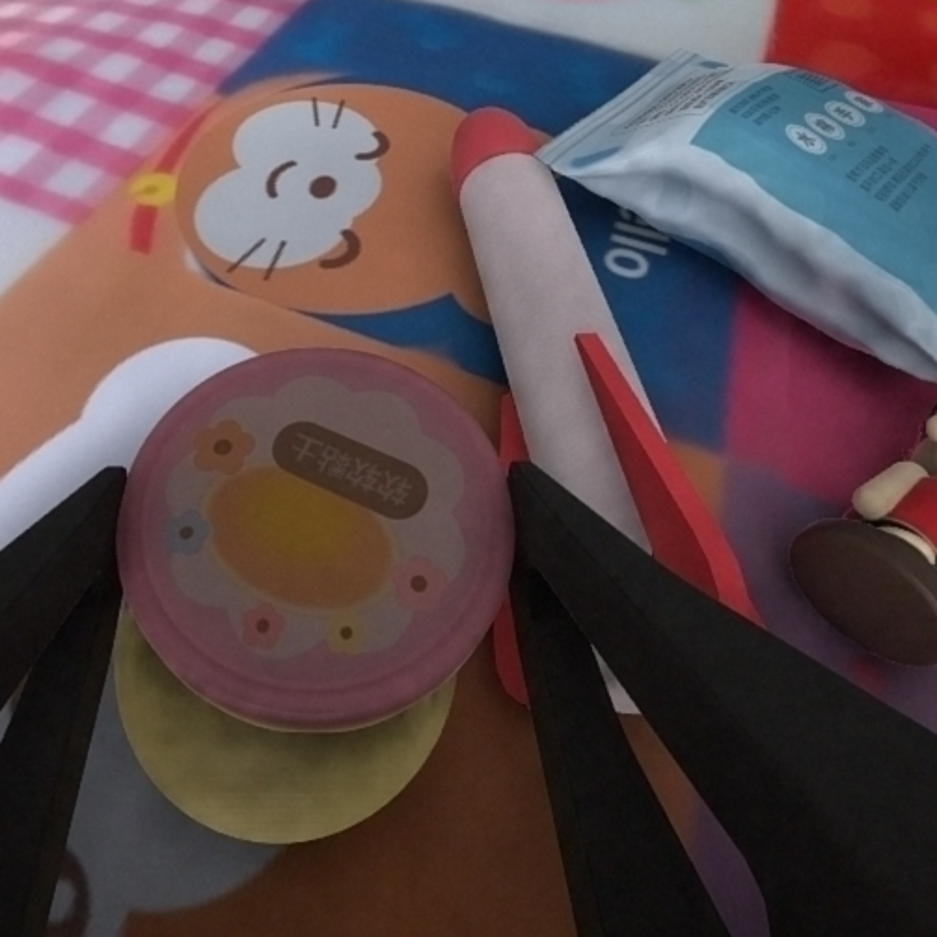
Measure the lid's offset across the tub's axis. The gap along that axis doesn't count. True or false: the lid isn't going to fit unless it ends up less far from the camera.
True
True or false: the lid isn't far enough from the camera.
False
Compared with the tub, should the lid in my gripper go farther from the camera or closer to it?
It should go closer to the camera.
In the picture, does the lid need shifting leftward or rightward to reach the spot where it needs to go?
It needs shifting leftward.
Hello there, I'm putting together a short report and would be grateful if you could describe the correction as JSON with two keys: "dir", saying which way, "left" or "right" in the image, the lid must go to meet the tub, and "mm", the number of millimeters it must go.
{"dir": "left", "mm": 5.7}
